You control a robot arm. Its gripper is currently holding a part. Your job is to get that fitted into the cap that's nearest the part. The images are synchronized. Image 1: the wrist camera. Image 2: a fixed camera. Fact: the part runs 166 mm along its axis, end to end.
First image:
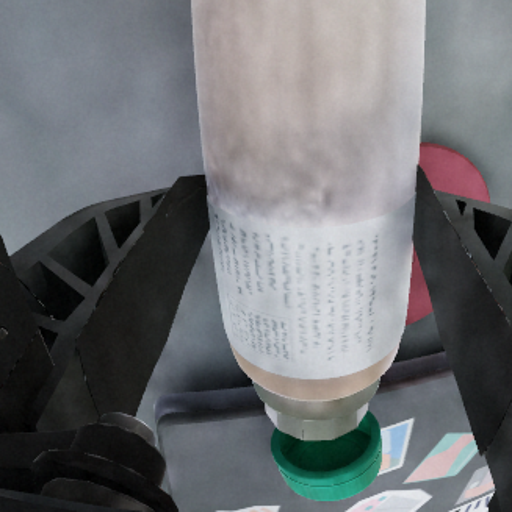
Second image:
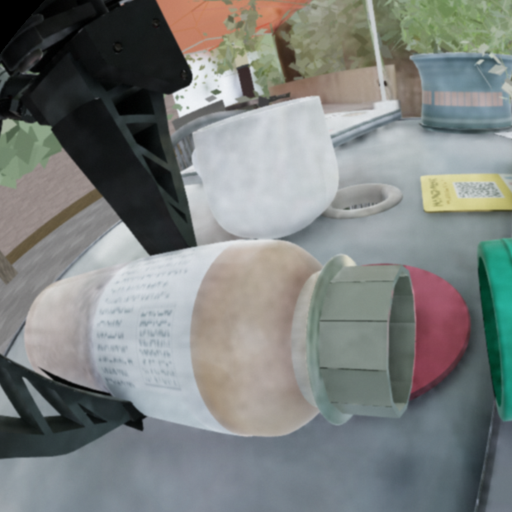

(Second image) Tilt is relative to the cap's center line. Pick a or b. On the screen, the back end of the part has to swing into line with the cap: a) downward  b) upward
a
